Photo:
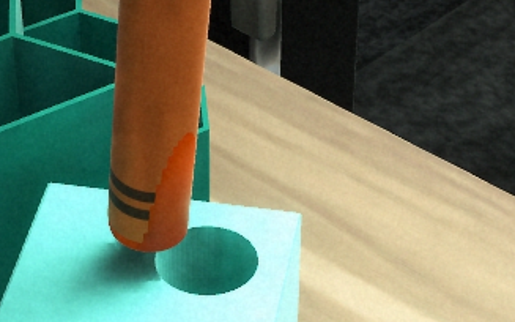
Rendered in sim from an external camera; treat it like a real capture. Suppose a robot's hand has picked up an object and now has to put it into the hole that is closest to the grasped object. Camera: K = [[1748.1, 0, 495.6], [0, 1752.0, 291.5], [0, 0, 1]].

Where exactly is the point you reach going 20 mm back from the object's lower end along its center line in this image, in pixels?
(154, 145)
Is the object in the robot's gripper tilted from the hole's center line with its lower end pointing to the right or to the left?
left
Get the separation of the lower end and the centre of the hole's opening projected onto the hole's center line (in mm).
7.6
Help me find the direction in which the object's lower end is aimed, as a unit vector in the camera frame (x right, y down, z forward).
[-0.20, 0.68, 0.71]
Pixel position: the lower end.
(148, 225)
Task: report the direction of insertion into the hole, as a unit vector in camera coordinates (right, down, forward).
[-0.10, 0.72, 0.68]
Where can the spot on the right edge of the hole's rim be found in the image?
(258, 258)
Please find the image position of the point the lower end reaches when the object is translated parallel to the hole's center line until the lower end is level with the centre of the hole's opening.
(149, 256)
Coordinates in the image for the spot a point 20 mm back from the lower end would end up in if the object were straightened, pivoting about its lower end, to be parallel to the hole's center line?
(144, 140)
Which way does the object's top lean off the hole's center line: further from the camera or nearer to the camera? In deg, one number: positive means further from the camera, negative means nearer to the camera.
-4
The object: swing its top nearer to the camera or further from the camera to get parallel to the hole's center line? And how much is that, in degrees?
4 degrees further
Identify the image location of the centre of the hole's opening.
(207, 260)
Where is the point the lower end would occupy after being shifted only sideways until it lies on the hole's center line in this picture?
(206, 229)
